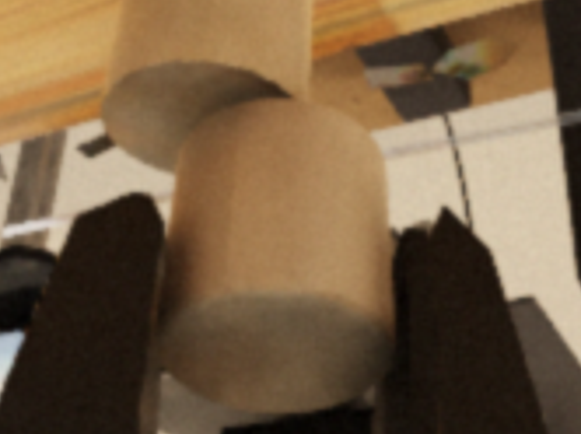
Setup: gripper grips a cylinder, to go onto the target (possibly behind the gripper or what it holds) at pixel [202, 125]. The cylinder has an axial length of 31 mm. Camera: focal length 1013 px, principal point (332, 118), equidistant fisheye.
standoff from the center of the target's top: 0.36 cm

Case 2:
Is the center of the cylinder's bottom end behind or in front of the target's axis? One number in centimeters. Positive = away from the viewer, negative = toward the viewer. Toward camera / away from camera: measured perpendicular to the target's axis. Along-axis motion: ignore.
0.41

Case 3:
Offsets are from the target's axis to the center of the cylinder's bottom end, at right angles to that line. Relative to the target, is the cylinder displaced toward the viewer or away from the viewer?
Away from the viewer
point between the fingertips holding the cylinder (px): (279, 242)

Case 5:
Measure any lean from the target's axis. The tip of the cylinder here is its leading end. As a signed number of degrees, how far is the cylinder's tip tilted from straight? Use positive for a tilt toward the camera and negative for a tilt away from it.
-11°

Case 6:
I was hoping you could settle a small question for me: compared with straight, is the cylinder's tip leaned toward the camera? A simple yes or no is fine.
No

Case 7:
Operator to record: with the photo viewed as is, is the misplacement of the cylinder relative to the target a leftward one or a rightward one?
Rightward
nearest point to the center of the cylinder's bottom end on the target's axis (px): (200, 147)
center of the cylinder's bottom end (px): (281, 170)
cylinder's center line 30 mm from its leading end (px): (274, 354)
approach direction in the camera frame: [0.02, -0.82, 0.58]
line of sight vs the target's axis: 56 degrees
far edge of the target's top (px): (201, 180)
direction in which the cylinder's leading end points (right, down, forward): [0.00, -0.70, 0.72]
